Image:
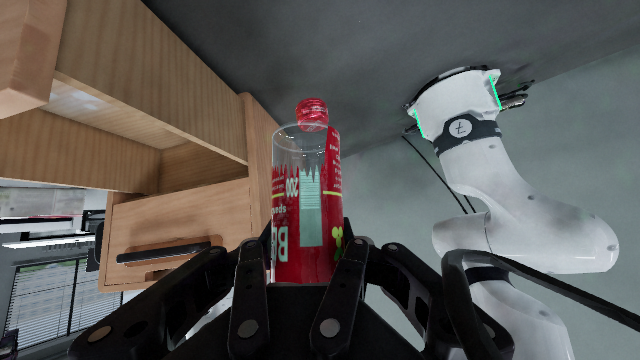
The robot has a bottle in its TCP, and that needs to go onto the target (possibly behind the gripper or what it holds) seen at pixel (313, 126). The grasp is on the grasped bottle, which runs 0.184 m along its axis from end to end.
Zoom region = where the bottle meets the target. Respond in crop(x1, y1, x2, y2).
crop(220, 80, 380, 240)
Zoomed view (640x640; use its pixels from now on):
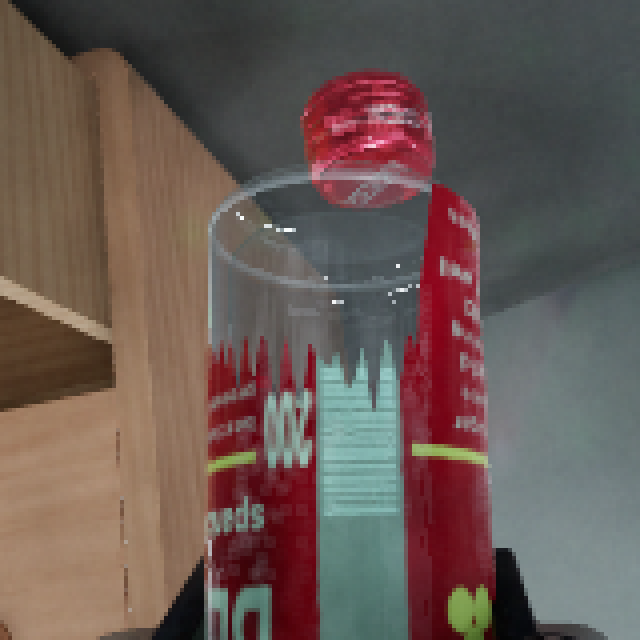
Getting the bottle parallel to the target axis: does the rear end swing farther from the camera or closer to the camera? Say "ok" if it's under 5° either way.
ok
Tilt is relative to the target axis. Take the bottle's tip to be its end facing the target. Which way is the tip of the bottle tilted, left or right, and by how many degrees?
Right, 6 degrees
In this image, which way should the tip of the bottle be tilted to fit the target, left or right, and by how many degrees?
Left, 6 degrees
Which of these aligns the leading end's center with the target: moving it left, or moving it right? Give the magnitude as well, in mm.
7.6 mm right
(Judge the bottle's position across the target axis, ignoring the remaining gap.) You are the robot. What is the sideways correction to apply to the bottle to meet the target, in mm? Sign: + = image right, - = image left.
+7.6 mm
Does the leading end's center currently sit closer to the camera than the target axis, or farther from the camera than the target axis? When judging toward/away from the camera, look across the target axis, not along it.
closer
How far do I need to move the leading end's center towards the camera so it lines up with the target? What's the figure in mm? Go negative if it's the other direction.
-7.8
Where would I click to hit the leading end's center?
(344, 219)
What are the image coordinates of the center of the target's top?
(375, 184)
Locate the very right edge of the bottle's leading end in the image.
(466, 214)
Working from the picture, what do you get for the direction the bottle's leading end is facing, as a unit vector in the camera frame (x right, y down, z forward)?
[-0.03, -0.97, 0.23]
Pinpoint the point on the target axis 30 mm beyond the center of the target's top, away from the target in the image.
(395, 314)
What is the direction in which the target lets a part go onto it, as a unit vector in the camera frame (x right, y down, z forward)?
[-0.14, -0.96, 0.22]
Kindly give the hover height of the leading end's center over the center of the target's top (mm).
11.1
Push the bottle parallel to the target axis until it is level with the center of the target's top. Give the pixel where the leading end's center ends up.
(337, 171)
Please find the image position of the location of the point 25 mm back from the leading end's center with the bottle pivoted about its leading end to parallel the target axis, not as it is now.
(360, 335)
